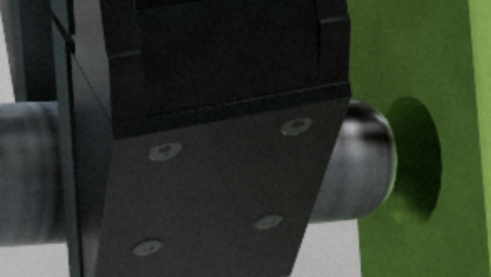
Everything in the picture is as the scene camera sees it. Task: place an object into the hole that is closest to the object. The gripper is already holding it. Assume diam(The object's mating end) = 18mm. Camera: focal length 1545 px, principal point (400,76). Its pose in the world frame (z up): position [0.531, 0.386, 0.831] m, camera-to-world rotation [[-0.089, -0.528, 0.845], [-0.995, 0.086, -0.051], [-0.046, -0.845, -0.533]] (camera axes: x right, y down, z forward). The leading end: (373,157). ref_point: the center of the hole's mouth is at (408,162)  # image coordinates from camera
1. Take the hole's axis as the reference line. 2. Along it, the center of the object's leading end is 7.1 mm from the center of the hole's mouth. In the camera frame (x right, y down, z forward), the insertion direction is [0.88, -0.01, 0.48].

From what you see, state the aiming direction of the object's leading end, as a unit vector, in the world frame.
[0.34, -0.90, -0.28]

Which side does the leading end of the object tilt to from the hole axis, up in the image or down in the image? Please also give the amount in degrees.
0°

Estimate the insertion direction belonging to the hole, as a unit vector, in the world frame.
[0.33, -0.90, -0.28]

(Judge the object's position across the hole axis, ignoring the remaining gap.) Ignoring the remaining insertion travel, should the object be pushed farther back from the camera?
Yes.

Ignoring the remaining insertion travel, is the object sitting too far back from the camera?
No.

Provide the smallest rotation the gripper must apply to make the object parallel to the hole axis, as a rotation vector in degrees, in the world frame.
[0, 0, -1]

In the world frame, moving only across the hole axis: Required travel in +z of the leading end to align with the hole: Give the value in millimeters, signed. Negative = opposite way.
-2.3
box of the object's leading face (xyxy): [349, 103, 400, 211]
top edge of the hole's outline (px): (405,95)
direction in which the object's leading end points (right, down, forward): [0.87, -0.02, 0.49]
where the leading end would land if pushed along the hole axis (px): (418,155)
